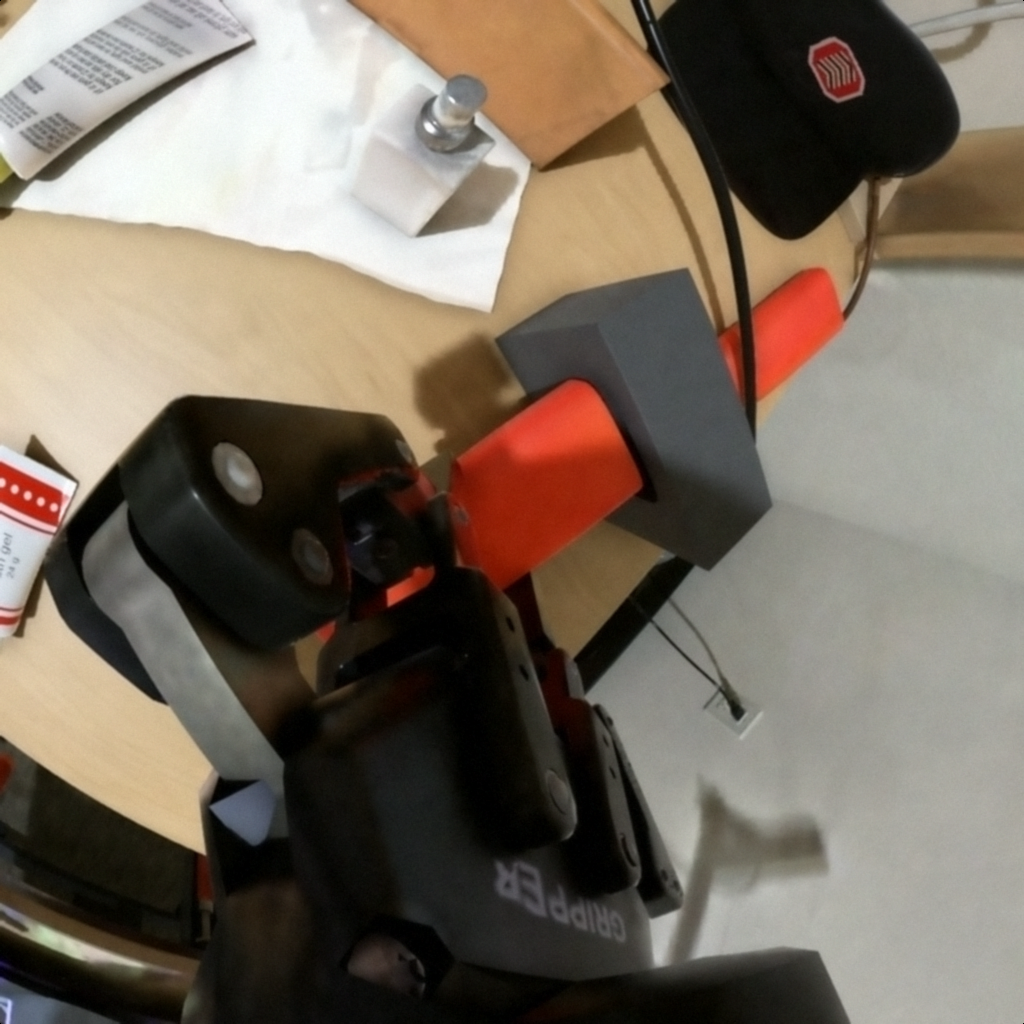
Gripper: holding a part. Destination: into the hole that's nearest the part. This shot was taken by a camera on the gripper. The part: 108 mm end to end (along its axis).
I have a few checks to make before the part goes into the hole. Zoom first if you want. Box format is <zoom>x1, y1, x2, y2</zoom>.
<zoom>350, 330, 730, 710</zoom>
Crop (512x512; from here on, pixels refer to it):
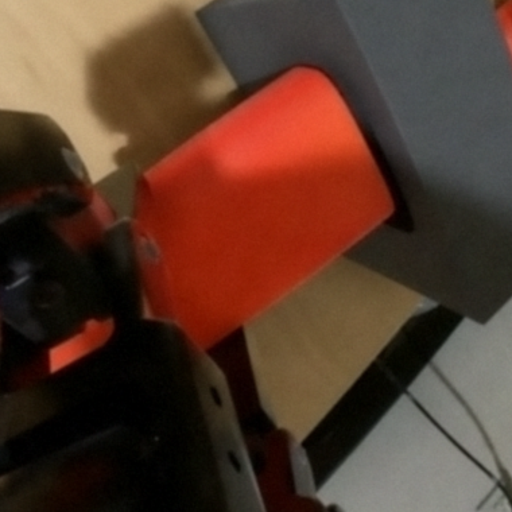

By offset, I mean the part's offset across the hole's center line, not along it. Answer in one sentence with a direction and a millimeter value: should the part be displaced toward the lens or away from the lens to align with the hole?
It should be displaced 5.7 mm away from the lens.

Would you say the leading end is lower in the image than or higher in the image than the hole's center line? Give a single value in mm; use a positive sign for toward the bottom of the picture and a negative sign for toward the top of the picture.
-6.7

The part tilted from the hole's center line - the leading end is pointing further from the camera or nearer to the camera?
Nearer

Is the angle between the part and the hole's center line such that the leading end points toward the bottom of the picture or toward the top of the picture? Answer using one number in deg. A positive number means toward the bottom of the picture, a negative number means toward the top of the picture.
2

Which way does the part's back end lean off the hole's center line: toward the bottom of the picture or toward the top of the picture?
Up
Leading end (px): [346, 140]
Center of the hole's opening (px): [364, 162]
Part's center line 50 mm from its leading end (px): [172, 268]
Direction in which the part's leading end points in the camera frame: [0.80, -0.59, 0.11]
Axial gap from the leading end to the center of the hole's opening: 2.6 mm
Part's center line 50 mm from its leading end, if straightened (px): [177, 271]
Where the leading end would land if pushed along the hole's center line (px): [354, 134]
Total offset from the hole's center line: 8.8 mm
